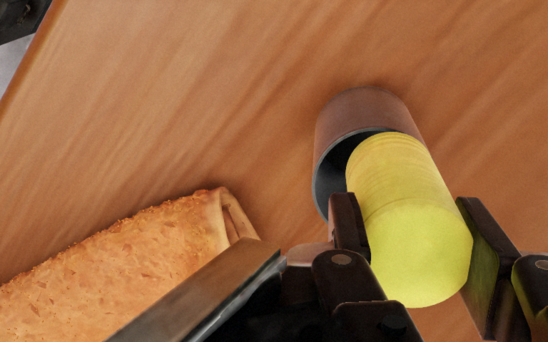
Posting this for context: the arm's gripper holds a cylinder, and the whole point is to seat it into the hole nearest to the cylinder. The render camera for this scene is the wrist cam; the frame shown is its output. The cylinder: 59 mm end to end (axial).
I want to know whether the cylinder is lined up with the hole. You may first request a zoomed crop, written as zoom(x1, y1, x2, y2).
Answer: zoom(250, 0, 530, 280)
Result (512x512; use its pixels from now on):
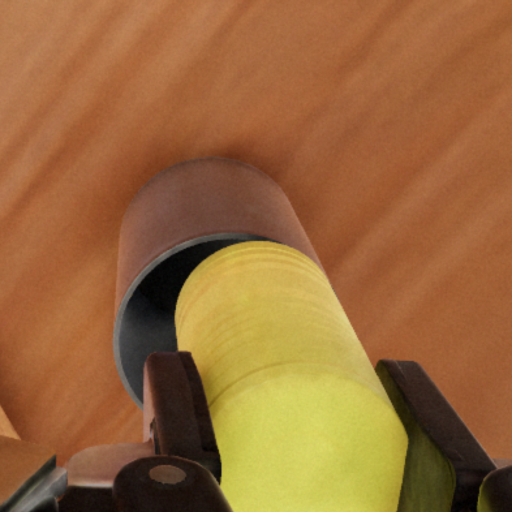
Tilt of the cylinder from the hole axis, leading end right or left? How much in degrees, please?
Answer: Left, 1°
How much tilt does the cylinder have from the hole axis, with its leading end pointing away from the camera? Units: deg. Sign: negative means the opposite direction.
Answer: +1
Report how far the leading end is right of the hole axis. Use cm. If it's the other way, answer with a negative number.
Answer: +0.59
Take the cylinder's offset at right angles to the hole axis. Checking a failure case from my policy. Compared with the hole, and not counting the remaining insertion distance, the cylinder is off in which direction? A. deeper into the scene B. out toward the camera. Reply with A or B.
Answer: B
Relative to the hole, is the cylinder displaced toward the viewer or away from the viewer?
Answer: Toward the viewer
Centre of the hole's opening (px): (228, 342)
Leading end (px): (254, 316)
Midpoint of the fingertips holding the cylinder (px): (277, 413)
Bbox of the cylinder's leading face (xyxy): [175, 240, 335, 388]
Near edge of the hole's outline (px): (203, 241)
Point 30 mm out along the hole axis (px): (242, 414)
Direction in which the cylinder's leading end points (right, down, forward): [0.07, -0.36, 0.93]
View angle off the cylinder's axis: 22°
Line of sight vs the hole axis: 24°
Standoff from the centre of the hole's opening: 0.16 cm
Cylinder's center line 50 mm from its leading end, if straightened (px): (289, 444)
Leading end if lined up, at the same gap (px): (228, 346)
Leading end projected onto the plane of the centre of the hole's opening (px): (253, 312)
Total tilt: 1°
